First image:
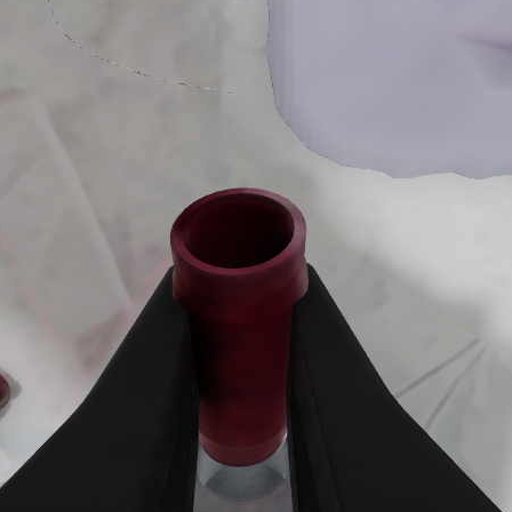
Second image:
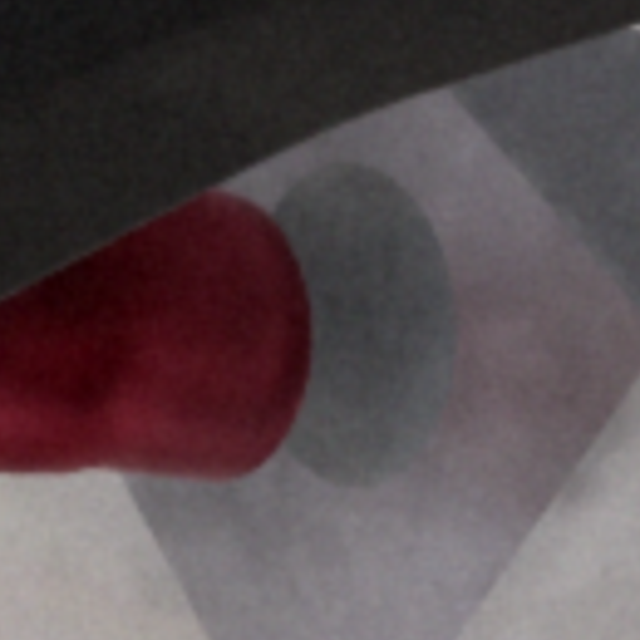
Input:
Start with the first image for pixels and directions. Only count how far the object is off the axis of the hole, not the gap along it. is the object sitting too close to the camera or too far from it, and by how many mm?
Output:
too far from the camera, 2.1 mm

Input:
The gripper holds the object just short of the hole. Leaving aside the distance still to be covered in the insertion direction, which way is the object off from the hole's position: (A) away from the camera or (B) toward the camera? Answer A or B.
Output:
A

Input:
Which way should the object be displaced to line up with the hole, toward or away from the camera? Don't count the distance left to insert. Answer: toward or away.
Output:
toward

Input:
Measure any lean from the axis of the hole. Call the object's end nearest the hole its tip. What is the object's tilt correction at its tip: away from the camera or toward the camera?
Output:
The tip needs 4° toward the camera.
